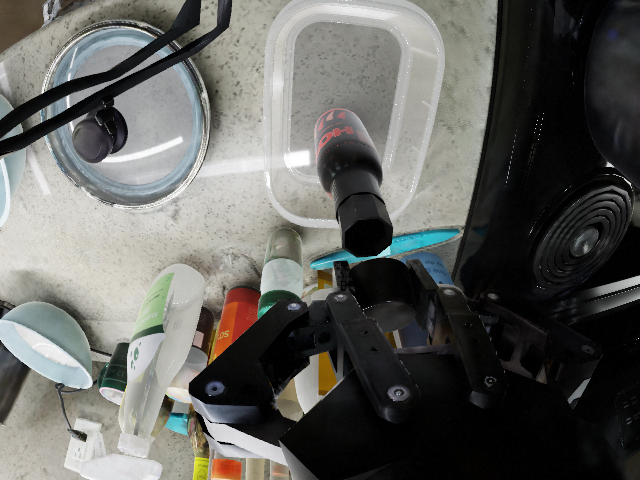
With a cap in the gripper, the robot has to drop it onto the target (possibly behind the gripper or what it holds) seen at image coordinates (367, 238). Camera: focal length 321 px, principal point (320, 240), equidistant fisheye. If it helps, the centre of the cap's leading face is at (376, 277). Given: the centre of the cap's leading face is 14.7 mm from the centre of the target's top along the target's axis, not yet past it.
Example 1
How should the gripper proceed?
Tilt the cap's rear end 3° right and 7° to the near side, pivoting on its leading end. Move the cap 15.5 mm to the near side. Then push it straight on.
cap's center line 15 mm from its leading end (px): (380, 301)
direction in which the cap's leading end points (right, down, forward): [-0.03, -0.73, 0.68]
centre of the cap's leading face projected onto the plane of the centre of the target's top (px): (372, 258)
